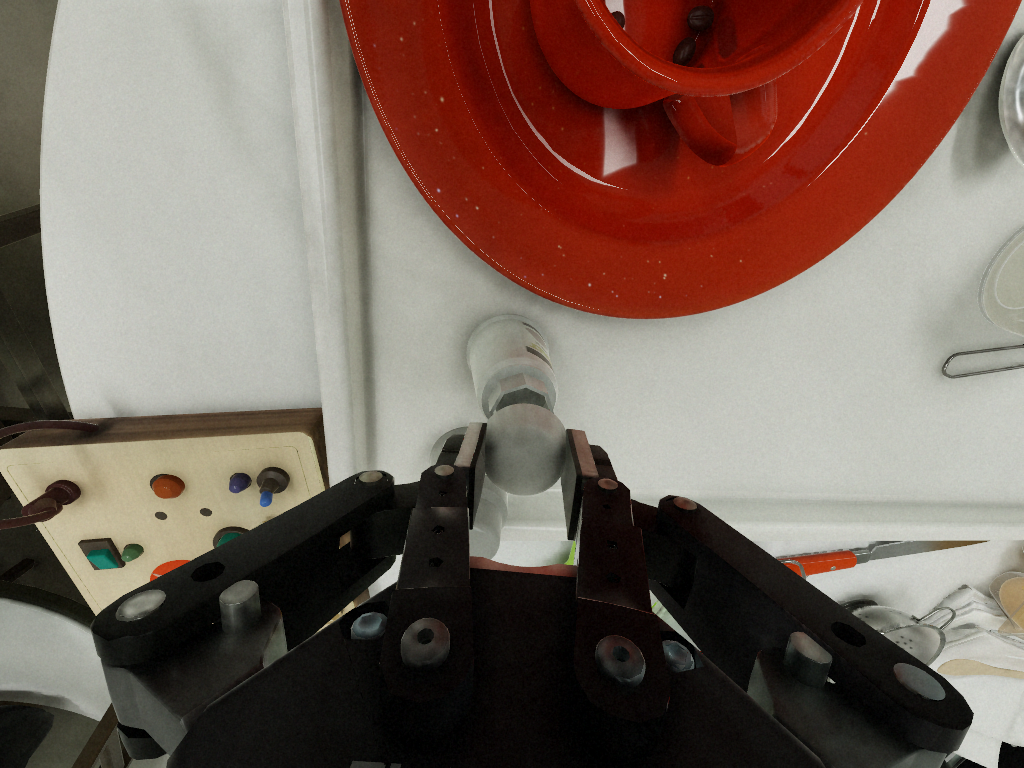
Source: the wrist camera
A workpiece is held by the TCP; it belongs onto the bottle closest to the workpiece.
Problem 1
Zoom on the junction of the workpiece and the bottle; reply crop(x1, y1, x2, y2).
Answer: crop(440, 370, 590, 520)
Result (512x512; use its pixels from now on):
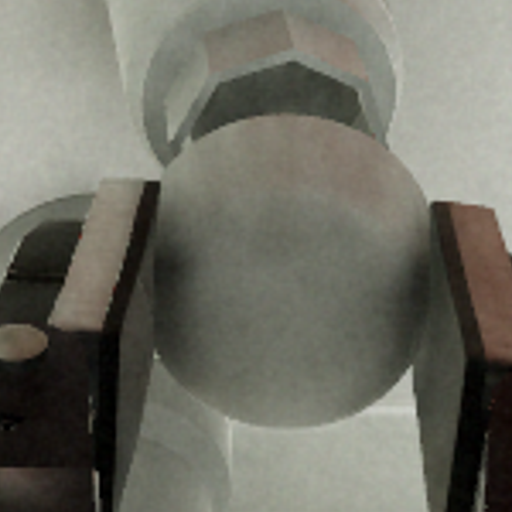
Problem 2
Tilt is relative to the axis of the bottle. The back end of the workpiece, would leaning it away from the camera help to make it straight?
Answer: Yes
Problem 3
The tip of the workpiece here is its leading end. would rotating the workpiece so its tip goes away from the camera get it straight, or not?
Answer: no
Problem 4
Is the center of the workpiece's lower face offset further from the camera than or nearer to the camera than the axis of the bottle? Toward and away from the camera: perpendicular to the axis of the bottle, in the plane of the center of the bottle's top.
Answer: further
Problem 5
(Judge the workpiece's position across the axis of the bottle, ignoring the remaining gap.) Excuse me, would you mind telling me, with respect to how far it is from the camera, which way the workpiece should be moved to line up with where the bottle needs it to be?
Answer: Nearer the camera
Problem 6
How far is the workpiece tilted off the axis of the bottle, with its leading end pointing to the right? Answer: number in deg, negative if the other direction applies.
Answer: 8
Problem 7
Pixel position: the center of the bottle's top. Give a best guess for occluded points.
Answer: (280, 148)
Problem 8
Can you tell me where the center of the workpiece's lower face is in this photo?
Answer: (287, 245)
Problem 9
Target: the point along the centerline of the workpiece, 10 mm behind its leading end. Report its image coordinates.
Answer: (285, 296)
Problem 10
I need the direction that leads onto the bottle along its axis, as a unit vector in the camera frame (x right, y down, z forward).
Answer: [-0.10, -0.43, 0.90]
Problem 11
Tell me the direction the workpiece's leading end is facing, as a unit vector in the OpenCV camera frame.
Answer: [0.05, -0.41, 0.91]
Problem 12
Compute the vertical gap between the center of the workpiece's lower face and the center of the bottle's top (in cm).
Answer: 1.51
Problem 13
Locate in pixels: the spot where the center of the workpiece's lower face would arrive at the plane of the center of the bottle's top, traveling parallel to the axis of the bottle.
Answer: (272, 174)
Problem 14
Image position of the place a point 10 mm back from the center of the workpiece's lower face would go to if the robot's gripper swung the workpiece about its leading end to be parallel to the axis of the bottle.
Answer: (299, 298)
